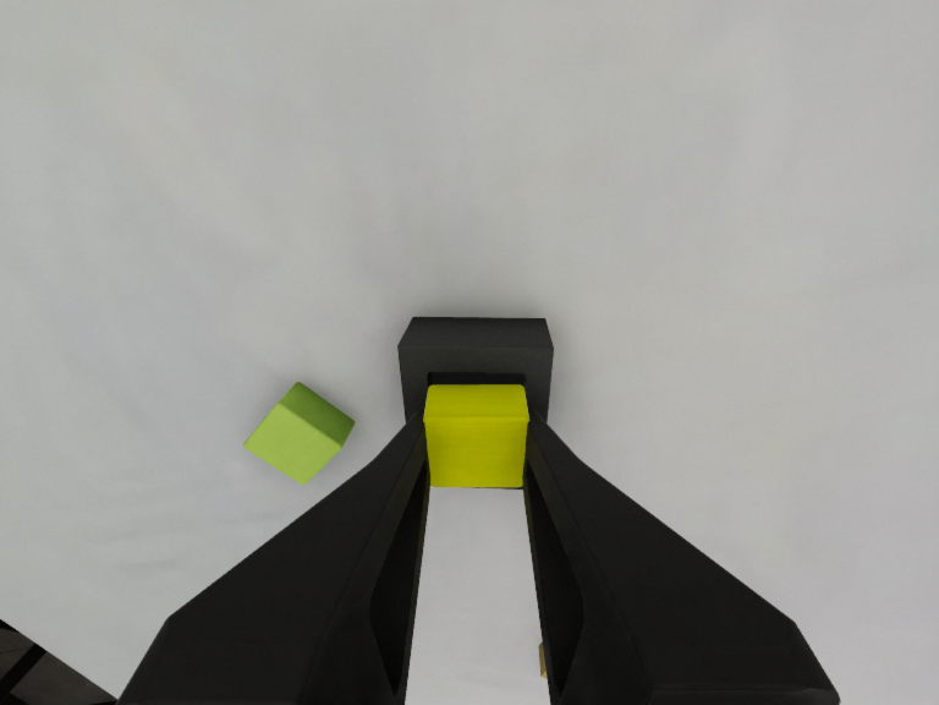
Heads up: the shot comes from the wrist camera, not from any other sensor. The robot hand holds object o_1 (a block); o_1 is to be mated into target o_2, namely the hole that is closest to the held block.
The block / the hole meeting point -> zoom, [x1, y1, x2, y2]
[400, 290, 590, 480]
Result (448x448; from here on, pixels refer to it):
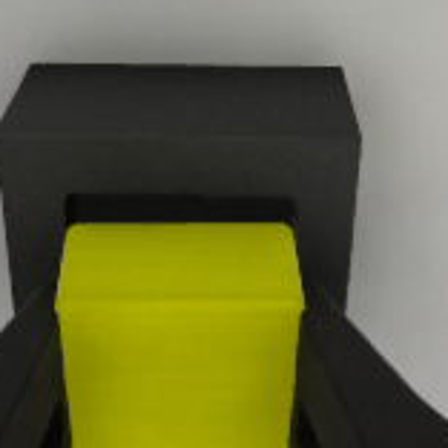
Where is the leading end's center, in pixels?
(179, 304)
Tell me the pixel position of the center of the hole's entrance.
(181, 293)
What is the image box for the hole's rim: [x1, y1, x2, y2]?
[63, 192, 299, 385]
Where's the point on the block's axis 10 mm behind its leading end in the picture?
(179, 361)
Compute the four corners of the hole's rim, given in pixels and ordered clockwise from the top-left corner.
(63, 192), (299, 197), (288, 385), (76, 378)
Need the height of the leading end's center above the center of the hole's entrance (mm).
3 mm
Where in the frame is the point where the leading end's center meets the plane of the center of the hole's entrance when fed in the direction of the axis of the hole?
(180, 293)
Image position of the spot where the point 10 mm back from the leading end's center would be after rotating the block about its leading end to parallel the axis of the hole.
(175, 353)
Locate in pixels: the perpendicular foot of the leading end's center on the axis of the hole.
(180, 304)
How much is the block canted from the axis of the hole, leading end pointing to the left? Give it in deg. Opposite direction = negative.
4
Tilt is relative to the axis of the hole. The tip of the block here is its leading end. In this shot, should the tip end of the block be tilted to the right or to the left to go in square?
It should be tilted to the right.
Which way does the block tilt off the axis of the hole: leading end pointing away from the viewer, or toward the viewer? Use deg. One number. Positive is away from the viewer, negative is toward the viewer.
-7
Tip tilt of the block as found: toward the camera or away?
As found, the tip is tilted 7° toward the camera.
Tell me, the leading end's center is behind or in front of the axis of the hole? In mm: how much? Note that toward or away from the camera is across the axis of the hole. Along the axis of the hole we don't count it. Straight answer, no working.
0 mm
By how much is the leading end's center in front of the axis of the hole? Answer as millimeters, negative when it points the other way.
0
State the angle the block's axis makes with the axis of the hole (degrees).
8 degrees
